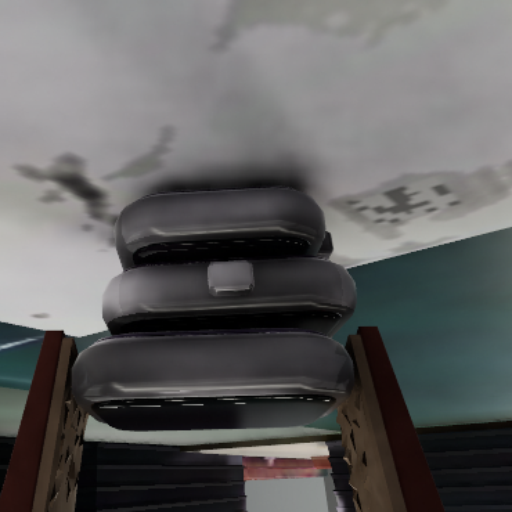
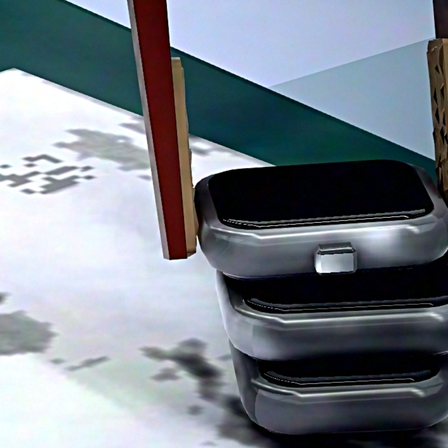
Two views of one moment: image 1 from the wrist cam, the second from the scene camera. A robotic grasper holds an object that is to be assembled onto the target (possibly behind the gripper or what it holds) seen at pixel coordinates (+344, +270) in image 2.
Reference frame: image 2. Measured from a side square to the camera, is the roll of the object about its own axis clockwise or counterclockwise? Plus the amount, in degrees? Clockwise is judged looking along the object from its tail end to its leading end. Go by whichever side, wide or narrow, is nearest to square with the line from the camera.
Counterclockwise, 7°
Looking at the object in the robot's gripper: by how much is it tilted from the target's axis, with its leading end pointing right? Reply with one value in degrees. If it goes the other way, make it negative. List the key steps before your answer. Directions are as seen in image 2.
Leading end at [320, 254]
10 mm back along its center line: [319, 208]
If it were straight, that would be at [320, 209]
The difference has a component of 1.2 px left
At about 4.9 px/mm, that's 1.2 / 4.9 = 0.2 mm
Its tail end leans asin(0.2 / 10) = 1° that way, so its leading end points right
Final answer: 1
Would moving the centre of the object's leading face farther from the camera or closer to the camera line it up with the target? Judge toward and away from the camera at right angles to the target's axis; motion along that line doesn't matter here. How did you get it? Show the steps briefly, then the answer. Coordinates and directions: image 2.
Image 2: leading end at [320, 254], target at [344, 270]
Image 1: leading end at [208, 345], target at [227, 340]
Let g be the gap along the axis, d the offset away from image 2's camera, and s the offset to the right in image 2
s ≈ -4.8 mm
In image 2 it looks 3.3 mm out along the axis: 0.92 g + 0.39 d = 3.3
In image 1 it looks 0.7 mm out along the axis: 0.98 g - 0.2 d + 0.04 s = 0.7
Solving: g = 1.8 mm, d = 4.3 mm
Final answer: Closer
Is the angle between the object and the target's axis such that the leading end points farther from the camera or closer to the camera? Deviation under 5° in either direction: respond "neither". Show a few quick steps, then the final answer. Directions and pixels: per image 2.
Leading end at [320, 254]
10 mm back along its center line: [319, 208]
If it were straight, that would be at [320, 209]
The difference has a component of 0.7 px farther from the camera
At about 1.82 px/mm, that's 0.7 / 1.82 = 0.4 mm
Its tail end leans asin(0.4 / 10) = 2° that way, so its leading end points closer to the camera
Final answer: neither
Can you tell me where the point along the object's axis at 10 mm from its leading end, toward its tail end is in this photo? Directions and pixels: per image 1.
[211, 396]
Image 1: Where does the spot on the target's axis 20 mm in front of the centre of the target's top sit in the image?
[236, 443]
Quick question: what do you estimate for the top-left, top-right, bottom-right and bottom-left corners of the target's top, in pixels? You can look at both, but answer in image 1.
[113, 325], [351, 313], [316, 352], [132, 361]
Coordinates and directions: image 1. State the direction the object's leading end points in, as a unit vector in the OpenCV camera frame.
[-0.02, -0.87, 0.49]
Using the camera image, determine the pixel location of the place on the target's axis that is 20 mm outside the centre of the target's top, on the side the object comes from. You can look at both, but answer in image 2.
[344, 179]
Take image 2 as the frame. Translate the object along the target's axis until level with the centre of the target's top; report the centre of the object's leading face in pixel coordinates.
[320, 262]
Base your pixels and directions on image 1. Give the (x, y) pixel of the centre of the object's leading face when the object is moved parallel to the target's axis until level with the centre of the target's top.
[208, 336]
